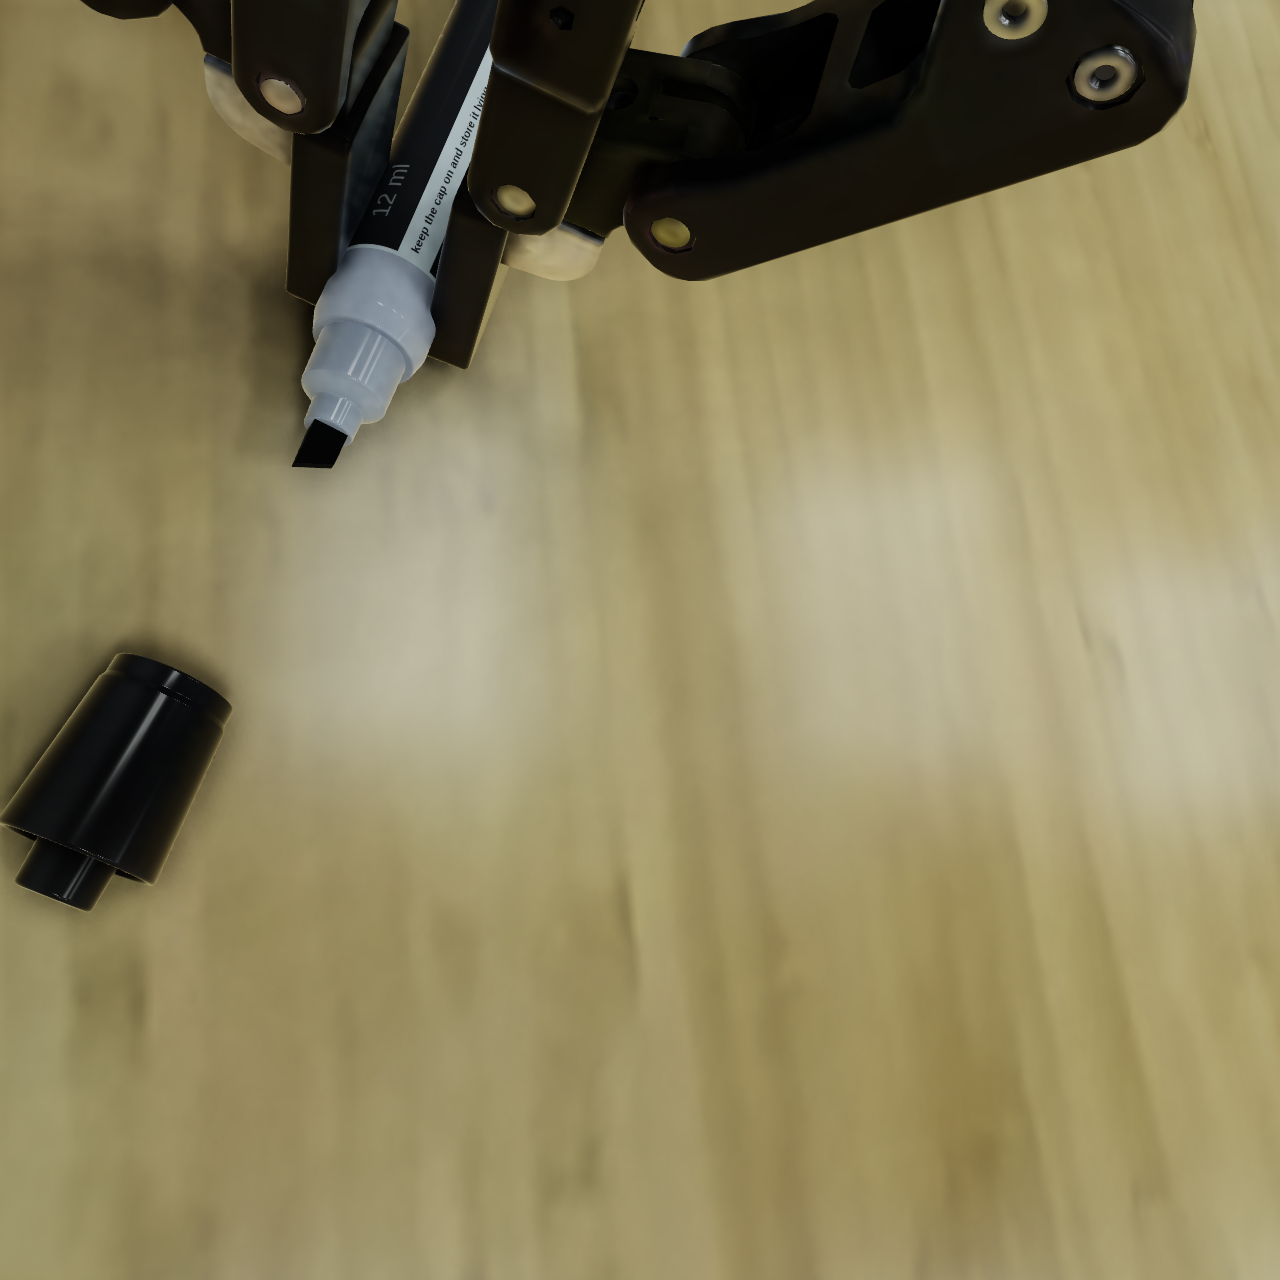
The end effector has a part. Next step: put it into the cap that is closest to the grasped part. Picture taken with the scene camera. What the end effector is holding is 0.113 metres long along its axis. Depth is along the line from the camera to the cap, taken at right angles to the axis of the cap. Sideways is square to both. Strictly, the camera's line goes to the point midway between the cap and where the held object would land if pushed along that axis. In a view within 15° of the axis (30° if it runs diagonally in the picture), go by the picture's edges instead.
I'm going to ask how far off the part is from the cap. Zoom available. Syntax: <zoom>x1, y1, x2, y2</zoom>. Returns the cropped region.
<zoom>0, 340, 660, 1000</zoom>
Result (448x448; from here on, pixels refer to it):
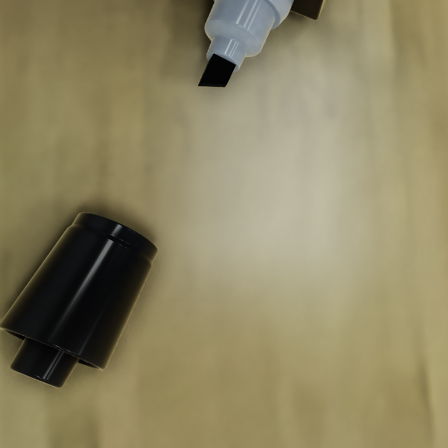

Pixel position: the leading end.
(205, 88)

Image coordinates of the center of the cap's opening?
(119, 232)

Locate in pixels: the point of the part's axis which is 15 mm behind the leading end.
(232, 27)

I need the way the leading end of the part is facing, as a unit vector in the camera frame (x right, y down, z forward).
[-0.25, 0.89, -0.38]

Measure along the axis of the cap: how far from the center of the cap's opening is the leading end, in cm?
3.26 cm

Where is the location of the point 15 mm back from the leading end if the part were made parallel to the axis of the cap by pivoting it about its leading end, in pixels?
(239, 30)

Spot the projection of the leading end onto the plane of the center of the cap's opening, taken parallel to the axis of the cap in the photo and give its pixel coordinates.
(123, 231)

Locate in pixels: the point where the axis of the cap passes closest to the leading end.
(200, 91)

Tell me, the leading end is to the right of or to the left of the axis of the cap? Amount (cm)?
right, 0.06 cm

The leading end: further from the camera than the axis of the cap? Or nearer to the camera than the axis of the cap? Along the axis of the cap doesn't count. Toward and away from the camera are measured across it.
nearer

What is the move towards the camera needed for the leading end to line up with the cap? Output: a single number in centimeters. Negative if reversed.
-0.25

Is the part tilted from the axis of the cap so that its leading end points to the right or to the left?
right

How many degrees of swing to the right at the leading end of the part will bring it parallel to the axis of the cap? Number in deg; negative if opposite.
-5.1
